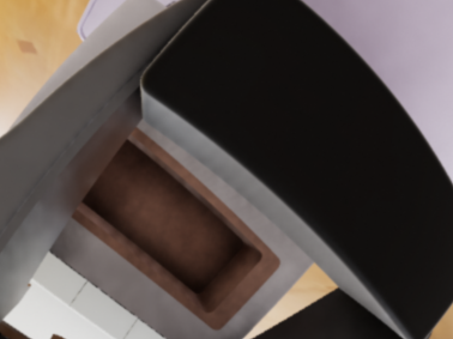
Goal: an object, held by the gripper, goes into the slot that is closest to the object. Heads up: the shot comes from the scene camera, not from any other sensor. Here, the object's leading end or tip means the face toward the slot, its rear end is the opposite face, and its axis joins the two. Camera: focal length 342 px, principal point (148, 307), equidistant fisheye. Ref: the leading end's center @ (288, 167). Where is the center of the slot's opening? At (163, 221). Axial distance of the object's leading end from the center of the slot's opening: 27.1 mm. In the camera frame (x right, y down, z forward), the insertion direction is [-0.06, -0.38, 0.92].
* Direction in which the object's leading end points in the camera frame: [-0.01, -0.40, 0.92]
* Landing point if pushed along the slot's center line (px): (240, 167)
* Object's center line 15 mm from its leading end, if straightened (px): (335, 168)

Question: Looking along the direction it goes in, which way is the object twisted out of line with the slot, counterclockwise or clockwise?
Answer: It's twisted 4° counterclockwise out of line.

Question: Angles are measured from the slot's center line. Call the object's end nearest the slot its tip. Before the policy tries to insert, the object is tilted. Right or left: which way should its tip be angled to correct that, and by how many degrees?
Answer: Left, 3 degrees

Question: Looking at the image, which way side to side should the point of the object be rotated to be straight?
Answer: Left

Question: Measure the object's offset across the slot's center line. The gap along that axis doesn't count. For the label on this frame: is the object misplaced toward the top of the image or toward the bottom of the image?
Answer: Top

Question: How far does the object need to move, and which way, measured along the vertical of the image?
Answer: 14.2 mm toward the bottom

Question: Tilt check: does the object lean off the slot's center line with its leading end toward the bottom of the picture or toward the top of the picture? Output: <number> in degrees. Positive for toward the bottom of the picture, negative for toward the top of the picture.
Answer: -1
